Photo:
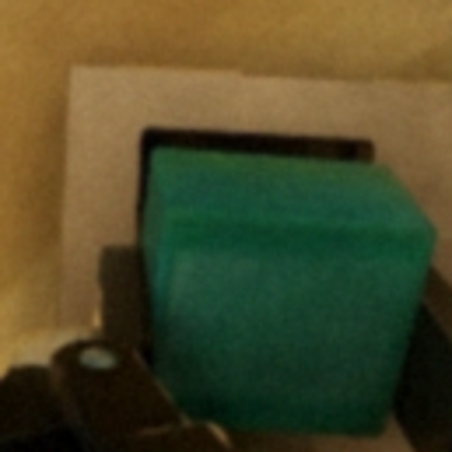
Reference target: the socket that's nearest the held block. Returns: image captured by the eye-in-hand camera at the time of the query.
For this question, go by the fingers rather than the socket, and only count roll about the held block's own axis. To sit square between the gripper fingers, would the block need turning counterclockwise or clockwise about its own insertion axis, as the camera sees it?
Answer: Counterclockwise
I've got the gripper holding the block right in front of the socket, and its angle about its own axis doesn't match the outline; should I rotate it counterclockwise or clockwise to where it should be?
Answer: Rotate it 2° counterclockwise.
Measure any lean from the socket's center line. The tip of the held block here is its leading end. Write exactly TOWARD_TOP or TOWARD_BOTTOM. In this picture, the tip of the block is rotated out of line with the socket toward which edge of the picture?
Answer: TOWARD_TOP
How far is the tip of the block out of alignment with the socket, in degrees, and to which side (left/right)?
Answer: 5 degrees, left
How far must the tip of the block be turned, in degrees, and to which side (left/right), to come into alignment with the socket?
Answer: 5 degrees, right
